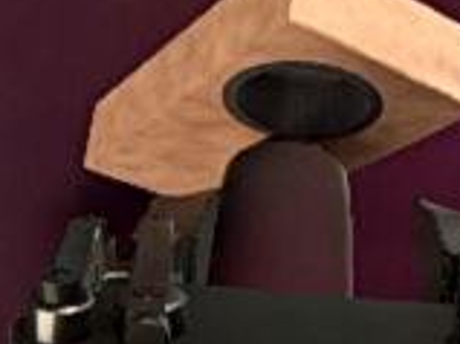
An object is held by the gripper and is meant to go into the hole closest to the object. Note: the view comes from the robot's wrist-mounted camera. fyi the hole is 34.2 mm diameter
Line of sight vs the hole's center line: 61°
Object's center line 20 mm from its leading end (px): (283, 214)
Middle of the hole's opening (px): (302, 103)
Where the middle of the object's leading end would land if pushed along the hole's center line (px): (290, 131)

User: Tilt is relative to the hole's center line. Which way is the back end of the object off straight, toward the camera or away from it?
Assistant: Toward the camera, by 13°.

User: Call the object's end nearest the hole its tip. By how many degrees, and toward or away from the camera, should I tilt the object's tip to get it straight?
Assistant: 13 degrees, toward the camera.
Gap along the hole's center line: 7 mm
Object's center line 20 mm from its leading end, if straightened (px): (282, 222)

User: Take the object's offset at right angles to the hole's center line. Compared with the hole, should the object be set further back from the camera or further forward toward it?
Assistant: Further forward

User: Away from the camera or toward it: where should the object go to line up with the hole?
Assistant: Toward it
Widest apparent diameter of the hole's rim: 134 px
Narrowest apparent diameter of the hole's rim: 65 px
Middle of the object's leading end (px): (288, 153)
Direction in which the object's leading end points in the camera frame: [0.08, -0.72, 0.69]
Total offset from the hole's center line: 16 mm
